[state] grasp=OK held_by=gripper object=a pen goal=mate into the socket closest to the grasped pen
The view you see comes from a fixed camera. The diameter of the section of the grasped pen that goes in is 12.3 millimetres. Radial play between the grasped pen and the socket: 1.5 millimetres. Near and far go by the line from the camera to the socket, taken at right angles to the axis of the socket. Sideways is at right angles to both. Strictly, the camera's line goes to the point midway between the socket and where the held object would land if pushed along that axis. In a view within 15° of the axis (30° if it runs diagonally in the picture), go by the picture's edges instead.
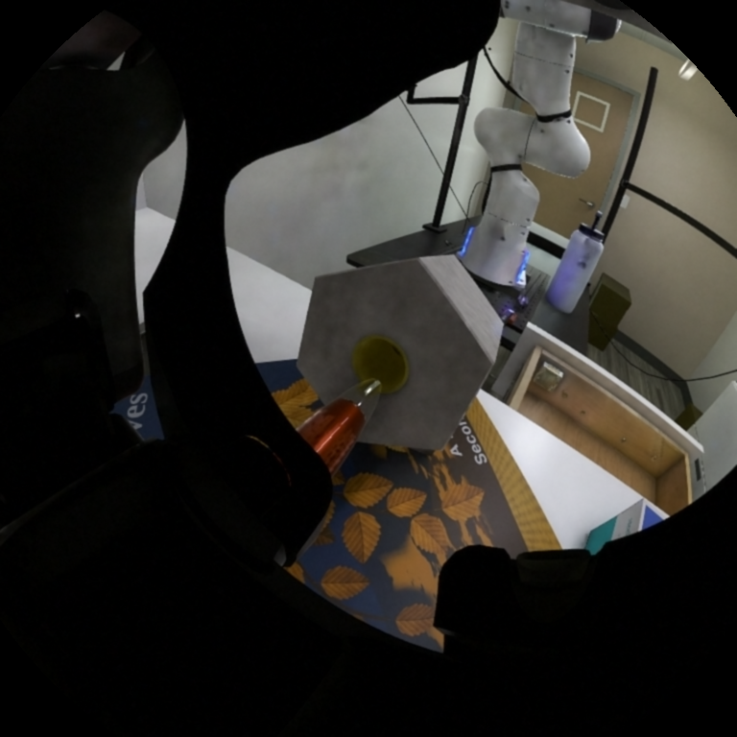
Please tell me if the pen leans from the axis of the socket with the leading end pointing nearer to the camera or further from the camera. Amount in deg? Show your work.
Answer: Leading end at (375, 383)
20 mm back along its center line: (336, 426)
If it were straight, that would be at (338, 417)
The difference has a component of 7.3 px further from the camera
At about 2.97 px/mm, that's 7.3 / 2.97 = 2.5 mm
Its tail end leans asin(2.5 / 20) = 7° that way, so its leading end points nearer to the camera
Answer: nearer, 7°

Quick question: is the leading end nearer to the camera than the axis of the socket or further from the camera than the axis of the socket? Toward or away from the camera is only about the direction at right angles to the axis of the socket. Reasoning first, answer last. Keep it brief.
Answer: Leading end at (375, 383), socket at (379, 365)
Gap along the axis ≈ 0.6 mm
Pushed straight in, it lands at (376, 382)
Its miss has a component of 13.2 px further from the camera
Scale that way ≈ 2.97 px/mm
Offset = 13.2 / 2.97 = 4.4 mm
Answer: further

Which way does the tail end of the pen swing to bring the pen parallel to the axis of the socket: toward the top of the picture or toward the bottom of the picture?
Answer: up
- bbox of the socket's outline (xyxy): [354, 338, 405, 390]
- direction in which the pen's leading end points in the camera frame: [0.47, -0.47, 0.74]
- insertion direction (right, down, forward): [0.45, -0.36, 0.82]
